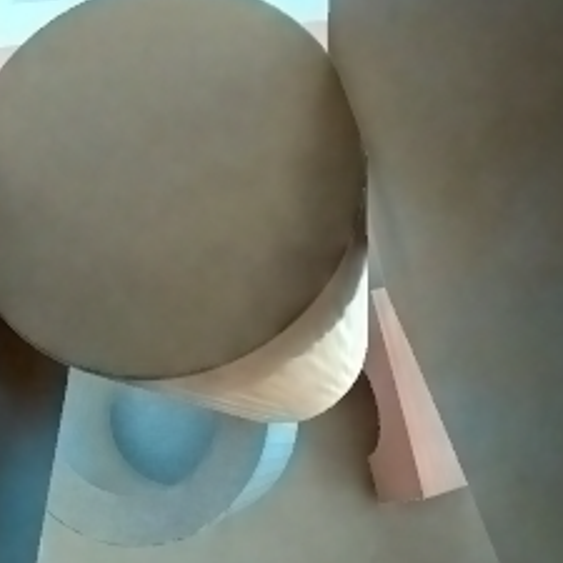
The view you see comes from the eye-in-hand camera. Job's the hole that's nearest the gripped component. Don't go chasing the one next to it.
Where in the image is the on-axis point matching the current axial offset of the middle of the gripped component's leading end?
(129,408)
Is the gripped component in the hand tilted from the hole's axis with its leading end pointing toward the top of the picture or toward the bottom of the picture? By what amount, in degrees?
down, 0.5°
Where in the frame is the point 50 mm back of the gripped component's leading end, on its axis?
(235,278)
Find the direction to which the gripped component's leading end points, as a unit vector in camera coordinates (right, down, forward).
[0.20, 0.25, 0.95]
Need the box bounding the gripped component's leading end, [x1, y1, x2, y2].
[193, 250, 366, 423]
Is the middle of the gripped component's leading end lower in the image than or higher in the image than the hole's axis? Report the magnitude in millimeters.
higher, 12 mm
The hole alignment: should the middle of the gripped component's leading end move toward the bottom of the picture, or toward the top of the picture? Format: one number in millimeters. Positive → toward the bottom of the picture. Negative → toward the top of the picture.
12
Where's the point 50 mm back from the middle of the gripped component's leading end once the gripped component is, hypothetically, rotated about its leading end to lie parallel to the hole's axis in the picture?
(237,282)
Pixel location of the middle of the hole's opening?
(131,408)
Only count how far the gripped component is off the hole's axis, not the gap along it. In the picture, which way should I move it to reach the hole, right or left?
left
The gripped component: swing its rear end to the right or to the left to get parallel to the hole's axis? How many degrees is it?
right, 0.2°
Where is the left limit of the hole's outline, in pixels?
(49,407)
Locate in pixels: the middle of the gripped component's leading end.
(279,336)
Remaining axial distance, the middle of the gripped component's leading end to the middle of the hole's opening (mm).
1 mm
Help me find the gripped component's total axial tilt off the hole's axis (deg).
0.6°
